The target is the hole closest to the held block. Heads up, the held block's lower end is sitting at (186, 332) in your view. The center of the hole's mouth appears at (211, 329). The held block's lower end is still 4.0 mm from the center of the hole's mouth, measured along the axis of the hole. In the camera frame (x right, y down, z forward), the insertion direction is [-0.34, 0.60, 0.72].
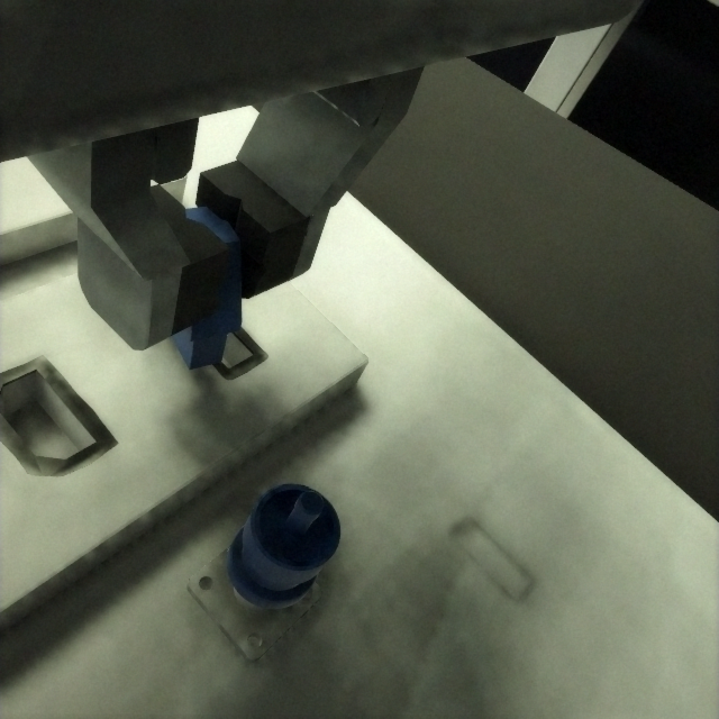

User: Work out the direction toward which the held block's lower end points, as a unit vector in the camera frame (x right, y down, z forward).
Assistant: [-0.29, 0.65, 0.70]

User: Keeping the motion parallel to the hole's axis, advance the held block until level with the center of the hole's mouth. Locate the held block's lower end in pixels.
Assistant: (183, 344)

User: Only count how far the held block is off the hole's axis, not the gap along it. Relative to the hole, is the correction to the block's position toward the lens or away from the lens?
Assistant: Away from the lens

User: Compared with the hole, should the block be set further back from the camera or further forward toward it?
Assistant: Further back

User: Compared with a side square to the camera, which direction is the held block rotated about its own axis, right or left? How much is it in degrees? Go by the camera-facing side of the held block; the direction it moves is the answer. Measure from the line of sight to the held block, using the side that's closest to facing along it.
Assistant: 29° right

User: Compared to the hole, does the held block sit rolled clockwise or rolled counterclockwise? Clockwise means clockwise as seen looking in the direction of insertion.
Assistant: clockwise

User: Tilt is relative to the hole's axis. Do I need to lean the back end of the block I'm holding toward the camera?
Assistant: Yes.

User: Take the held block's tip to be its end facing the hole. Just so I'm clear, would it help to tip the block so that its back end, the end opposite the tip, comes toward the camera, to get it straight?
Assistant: Yes

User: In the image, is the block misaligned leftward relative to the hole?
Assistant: Yes

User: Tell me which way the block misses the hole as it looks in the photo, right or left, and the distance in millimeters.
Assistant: Left, 5 millimeters

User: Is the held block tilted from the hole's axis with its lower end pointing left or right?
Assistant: right

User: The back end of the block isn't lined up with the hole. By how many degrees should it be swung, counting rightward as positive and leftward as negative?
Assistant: +3°
